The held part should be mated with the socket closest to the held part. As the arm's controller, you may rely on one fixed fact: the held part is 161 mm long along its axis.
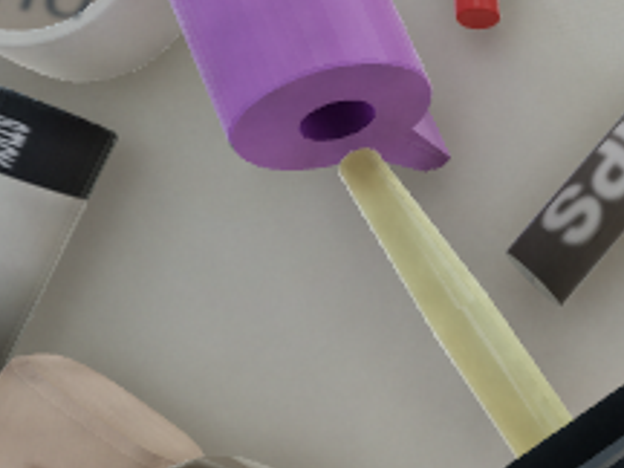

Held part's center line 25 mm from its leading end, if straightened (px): [413, 291]
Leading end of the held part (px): [354, 158]
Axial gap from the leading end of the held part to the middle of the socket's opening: 6 mm
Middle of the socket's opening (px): [338, 121]
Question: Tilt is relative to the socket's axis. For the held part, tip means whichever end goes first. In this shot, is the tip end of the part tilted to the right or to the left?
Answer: It's tilted to the left.
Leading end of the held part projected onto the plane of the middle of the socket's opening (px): [342, 129]
